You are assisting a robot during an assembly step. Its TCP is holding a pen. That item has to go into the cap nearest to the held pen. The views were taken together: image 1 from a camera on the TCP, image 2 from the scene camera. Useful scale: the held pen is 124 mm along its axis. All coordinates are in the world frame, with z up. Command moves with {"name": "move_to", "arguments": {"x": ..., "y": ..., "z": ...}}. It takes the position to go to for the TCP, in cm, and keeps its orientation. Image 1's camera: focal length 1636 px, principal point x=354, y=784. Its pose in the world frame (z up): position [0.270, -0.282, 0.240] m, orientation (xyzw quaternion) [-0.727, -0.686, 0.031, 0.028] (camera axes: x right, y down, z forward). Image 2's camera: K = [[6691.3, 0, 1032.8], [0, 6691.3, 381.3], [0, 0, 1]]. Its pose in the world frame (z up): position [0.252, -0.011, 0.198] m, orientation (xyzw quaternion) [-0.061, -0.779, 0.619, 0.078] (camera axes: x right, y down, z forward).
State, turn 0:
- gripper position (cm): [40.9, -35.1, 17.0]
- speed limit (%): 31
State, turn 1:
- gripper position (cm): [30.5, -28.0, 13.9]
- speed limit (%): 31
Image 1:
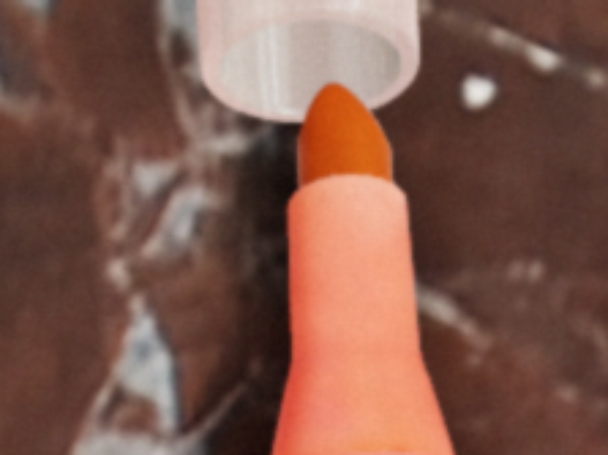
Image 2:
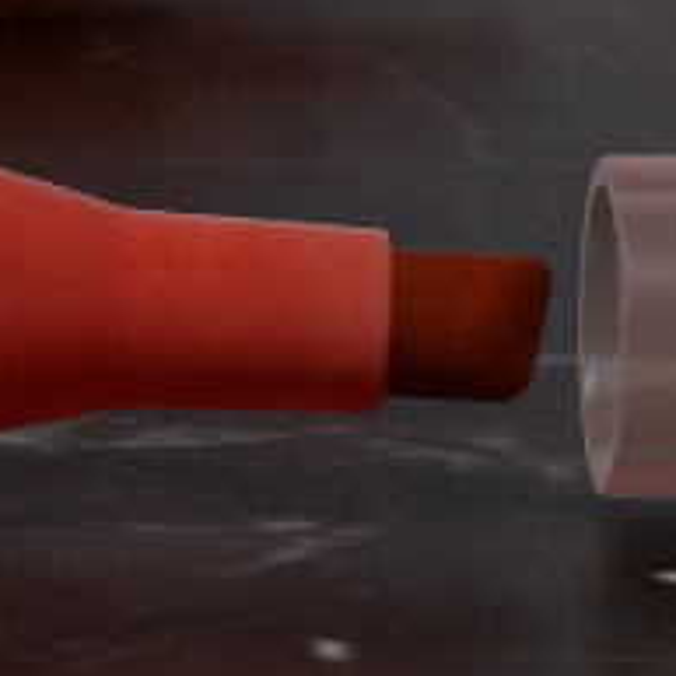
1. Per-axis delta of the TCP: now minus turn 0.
[-10.4, 7.1, -3.1]
